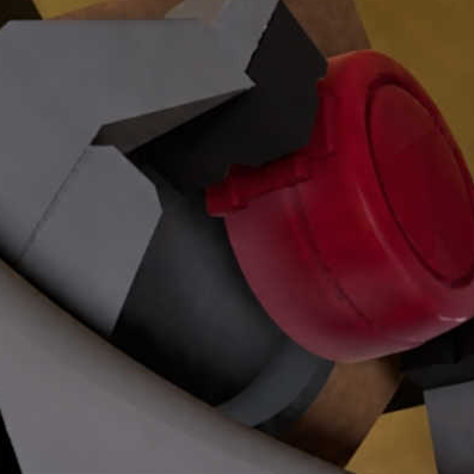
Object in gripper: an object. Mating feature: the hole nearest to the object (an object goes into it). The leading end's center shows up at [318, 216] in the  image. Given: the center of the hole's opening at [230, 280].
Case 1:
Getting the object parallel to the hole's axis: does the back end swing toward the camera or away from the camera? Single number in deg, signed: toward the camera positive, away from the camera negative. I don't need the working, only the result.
7
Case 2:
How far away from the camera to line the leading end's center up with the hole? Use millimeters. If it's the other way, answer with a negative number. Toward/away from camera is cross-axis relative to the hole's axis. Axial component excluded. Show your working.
Leading end at [318, 216], hole at [230, 280]
Gap along the axis ≈ 7.7 mm
Pushed straight in, it lands at [282, 219]
Its miss has a component of 52.7 px away from the camera
Scale that way ≈ 4.94 px/mm
Offset = 52.7 / 4.94 = 10.7 mm
Answer: -10.7
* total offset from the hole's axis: 14.2 mm
